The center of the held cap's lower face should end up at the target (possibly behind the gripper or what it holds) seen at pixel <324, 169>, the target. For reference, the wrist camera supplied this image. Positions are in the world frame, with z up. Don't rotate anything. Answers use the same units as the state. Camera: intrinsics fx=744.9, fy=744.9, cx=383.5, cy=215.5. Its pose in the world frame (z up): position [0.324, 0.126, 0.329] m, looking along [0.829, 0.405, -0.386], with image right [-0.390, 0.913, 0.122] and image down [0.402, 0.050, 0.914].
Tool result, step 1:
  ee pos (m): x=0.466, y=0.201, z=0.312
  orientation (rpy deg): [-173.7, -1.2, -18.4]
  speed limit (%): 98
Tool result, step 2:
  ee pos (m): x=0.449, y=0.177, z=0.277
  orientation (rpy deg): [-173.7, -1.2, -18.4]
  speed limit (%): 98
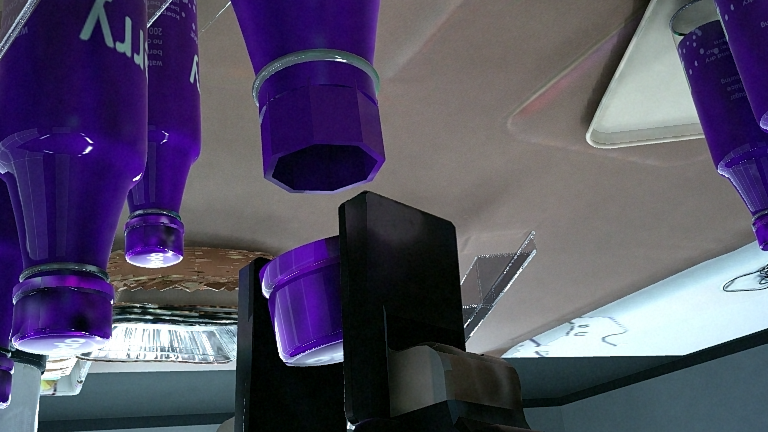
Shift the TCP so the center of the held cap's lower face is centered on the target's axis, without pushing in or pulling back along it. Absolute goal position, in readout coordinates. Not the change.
x=0.447, y=0.176, z=0.277
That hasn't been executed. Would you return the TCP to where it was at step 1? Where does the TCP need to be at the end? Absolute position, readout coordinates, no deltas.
x=0.466, y=0.201, z=0.312
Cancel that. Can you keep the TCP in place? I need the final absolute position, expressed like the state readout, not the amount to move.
x=0.449, y=0.177, z=0.277
